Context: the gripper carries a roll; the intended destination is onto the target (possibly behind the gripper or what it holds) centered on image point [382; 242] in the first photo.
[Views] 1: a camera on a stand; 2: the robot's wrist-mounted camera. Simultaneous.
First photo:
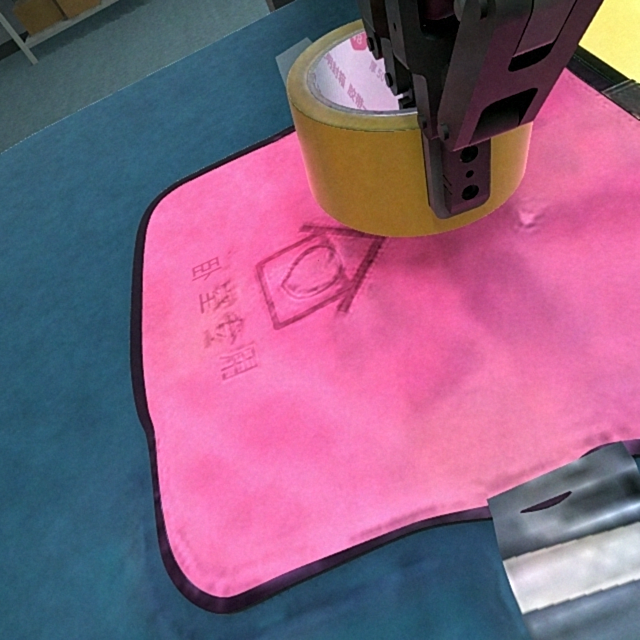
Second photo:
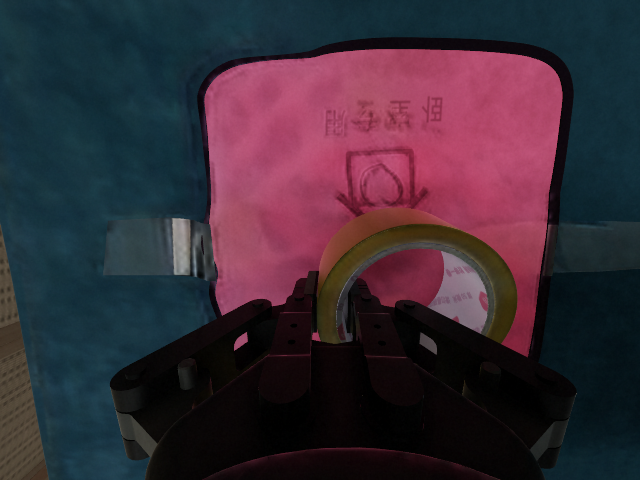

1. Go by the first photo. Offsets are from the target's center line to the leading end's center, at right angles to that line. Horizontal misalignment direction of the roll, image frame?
right
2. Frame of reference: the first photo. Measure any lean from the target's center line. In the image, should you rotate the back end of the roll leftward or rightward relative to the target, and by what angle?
Leftward, 9°
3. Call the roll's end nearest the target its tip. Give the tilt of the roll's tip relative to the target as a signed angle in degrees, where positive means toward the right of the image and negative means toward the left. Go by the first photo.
-9°
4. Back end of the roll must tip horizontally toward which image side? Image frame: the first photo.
Left
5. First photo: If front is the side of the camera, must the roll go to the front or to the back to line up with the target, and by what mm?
To the front, 6 mm.
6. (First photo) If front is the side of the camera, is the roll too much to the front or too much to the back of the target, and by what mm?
Too much to the back, 6 mm.
